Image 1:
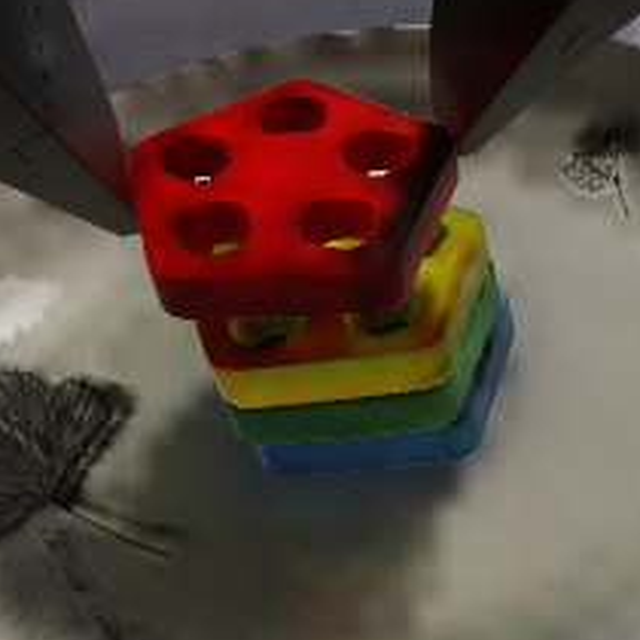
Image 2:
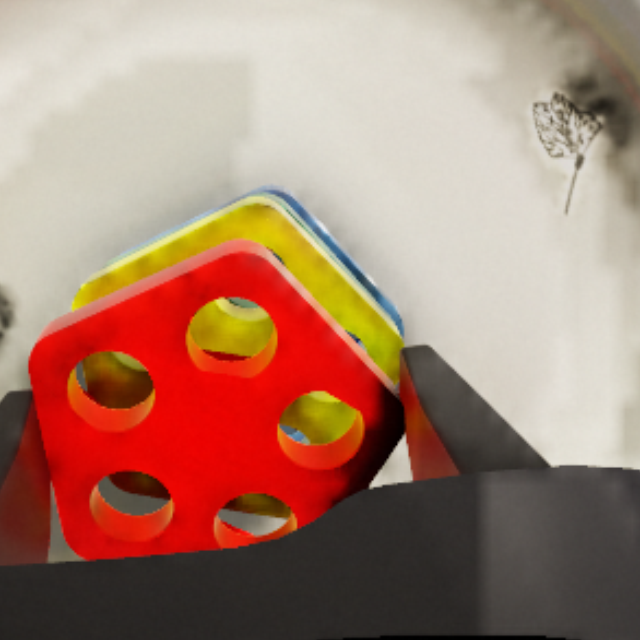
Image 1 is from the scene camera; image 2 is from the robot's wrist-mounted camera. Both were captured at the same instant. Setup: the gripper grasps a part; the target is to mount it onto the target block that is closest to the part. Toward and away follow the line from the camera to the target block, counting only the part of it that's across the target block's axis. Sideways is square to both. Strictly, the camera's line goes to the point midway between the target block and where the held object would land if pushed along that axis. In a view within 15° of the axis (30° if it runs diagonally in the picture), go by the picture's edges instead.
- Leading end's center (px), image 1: (292, 216)
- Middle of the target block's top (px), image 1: (325, 264)
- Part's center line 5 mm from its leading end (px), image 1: (286, 190)
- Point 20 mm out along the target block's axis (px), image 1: (297, 160)
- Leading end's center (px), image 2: (210, 419)
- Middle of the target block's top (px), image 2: (232, 377)
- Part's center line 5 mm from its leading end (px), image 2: (210, 434)
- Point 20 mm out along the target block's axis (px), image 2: (228, 425)
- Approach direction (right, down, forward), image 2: [0.10, -0.28, 0.95]
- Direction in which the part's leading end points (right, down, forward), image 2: [0.06, -0.34, 0.94]
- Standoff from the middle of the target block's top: 11.9 mm
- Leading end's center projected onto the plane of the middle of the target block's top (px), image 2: (214, 392)
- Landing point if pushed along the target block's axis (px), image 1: (309, 277)

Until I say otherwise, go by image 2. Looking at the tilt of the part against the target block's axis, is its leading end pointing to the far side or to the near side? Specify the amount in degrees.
3° to the near side

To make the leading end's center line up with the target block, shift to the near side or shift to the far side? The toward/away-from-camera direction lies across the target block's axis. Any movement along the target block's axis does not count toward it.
Near side

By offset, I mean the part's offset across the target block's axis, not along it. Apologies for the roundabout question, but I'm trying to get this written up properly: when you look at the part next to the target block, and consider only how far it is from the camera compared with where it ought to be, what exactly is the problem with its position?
It's too far from the camera

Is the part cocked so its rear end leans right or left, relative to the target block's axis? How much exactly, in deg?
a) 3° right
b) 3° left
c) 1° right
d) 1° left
a

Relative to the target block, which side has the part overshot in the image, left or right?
Left

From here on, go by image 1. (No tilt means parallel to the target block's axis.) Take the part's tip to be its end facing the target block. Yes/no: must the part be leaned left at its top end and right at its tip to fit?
yes
